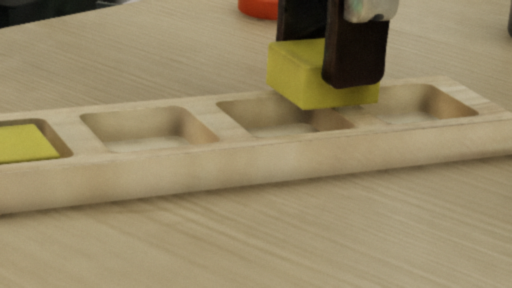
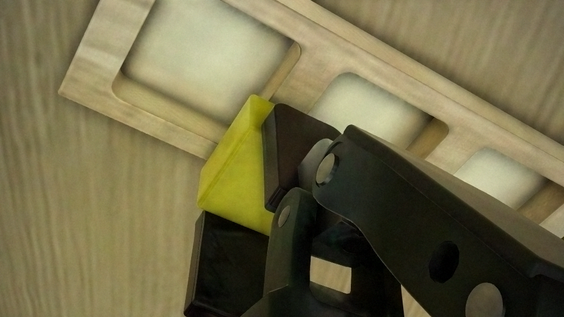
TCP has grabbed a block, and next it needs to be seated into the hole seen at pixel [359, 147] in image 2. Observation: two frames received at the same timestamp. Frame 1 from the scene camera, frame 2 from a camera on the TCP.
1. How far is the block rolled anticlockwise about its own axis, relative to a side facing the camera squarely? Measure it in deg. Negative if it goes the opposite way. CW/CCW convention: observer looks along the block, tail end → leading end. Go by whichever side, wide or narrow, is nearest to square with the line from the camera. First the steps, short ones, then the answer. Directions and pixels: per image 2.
Across its leading end, its midline runs from (224, 132) to (316, 174)
Square to the camera, that would run from (218, 155) to (324, 153)
So it's rolled about 31° clockwise
=> -31
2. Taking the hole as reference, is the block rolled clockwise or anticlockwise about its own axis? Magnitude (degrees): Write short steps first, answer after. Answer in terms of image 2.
Across its leading end, its midline runs from (224, 132) to (316, 174)
Matched to the hole, that would run from (225, 132) to (315, 175)
So it's rolled about 1° anticlockwise
=> Anticlockwise, 1°
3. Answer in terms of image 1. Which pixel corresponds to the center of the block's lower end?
(321, 94)
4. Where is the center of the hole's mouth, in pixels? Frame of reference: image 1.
(284, 114)
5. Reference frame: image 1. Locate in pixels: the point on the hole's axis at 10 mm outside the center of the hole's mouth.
(286, 87)
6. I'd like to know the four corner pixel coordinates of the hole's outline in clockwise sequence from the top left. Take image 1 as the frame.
(211, 101), (310, 92), (359, 127), (256, 138)
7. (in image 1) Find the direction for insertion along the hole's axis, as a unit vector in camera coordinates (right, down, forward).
[-0.05, 0.94, 0.34]
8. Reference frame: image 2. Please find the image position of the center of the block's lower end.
(271, 154)
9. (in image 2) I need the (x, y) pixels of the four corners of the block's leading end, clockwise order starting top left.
(251, 91), (346, 137), (288, 208), (199, 170)
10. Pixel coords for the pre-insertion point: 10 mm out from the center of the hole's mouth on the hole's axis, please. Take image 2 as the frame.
(364, 169)
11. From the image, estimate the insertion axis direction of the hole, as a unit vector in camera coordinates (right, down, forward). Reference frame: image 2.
[-0.03, -0.61, 0.79]
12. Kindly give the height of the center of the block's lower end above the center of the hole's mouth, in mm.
1.1 mm
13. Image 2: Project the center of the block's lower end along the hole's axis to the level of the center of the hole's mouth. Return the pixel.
(271, 152)
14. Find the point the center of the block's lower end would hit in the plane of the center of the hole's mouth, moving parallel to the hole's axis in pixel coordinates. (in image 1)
(321, 96)
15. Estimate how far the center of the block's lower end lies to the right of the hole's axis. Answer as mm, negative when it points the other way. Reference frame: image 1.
12.7
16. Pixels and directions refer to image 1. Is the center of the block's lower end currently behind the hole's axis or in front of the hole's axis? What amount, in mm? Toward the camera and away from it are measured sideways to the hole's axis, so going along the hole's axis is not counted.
Behind, 22.6 mm
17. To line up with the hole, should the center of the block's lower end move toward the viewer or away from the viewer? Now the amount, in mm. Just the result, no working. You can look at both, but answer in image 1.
Toward, 22.6 mm
